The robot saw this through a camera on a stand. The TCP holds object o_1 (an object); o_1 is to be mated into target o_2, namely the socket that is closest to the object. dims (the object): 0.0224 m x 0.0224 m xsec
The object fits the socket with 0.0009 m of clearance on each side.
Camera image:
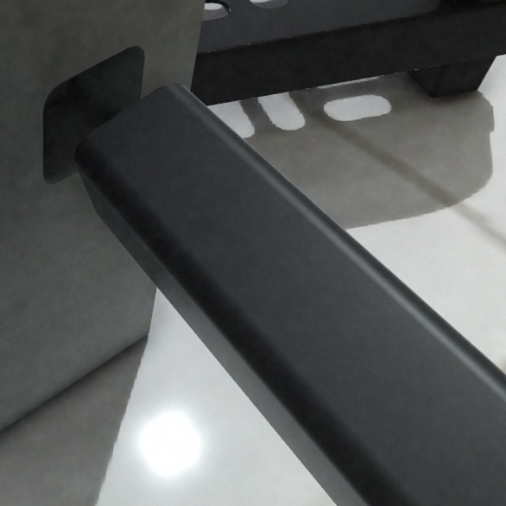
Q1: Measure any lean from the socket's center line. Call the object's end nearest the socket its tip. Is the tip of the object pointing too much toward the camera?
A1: No

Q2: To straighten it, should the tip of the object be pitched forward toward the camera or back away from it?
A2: The tip should be pitched forward toward the camera.

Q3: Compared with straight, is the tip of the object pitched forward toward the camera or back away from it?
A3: The tip is pitched back away from the camera.

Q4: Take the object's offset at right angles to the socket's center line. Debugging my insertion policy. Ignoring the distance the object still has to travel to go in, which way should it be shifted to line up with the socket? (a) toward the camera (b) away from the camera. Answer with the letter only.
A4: b

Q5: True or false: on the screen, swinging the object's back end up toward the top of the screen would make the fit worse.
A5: False

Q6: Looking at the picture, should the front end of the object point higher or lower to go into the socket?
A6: lower

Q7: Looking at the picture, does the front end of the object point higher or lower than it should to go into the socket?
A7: higher

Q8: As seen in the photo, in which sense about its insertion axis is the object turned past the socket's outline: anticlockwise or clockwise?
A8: anticlockwise
